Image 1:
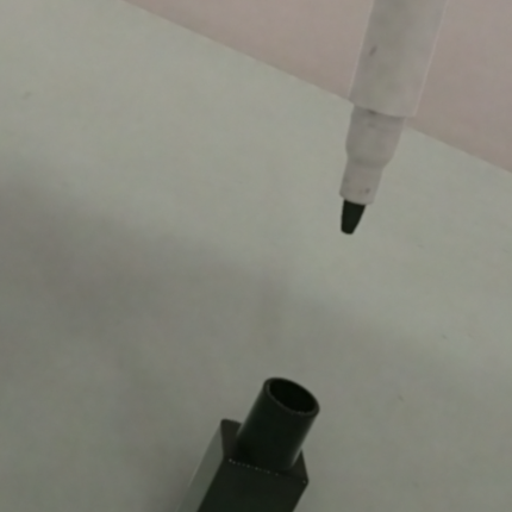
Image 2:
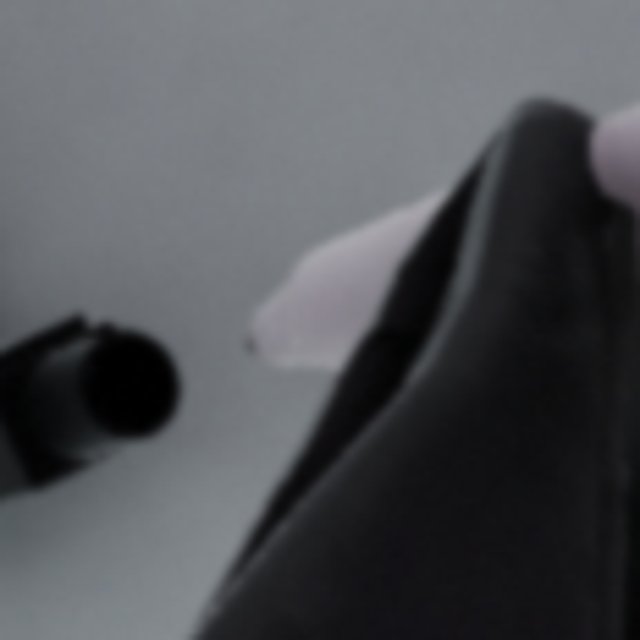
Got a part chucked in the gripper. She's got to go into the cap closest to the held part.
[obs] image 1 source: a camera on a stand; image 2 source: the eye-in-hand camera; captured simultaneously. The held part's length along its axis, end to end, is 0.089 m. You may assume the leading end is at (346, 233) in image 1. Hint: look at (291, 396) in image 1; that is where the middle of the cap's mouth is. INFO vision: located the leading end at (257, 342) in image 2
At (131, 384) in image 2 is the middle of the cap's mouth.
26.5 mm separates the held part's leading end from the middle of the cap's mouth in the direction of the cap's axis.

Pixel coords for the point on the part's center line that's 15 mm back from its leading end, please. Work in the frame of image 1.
(374, 129)
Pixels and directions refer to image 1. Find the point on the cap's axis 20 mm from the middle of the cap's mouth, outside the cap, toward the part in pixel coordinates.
(350, 281)
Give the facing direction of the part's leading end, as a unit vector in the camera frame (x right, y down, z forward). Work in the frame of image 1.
[-0.22, 0.93, 0.31]
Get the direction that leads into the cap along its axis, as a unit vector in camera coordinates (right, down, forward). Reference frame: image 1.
[-0.39, 0.87, 0.30]
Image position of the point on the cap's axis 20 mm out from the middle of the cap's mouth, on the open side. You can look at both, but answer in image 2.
(252, 340)
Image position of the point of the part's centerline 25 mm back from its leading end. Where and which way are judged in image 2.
(382, 293)
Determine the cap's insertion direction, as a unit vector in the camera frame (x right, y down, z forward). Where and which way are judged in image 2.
[-0.57, 0.23, 0.79]
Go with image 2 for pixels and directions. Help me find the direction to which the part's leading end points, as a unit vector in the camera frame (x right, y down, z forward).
[-0.42, 0.18, 0.89]
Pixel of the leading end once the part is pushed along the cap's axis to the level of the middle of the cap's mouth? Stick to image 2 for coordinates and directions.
(95, 401)
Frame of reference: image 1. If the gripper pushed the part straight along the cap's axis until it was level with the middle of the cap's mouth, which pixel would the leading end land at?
(269, 388)
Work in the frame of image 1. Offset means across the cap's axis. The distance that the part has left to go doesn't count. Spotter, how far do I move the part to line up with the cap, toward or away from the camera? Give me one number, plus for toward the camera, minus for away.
-1.2 mm
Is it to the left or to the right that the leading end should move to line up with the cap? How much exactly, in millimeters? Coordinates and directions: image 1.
3.4 mm right
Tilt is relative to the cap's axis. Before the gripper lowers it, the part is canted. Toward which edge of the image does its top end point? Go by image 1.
Left
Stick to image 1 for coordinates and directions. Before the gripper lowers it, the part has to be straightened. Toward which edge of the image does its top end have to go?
Right
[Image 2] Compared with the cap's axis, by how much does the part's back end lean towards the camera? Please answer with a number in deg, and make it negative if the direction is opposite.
11
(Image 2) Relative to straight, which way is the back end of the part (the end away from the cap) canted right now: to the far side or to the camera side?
Camera side
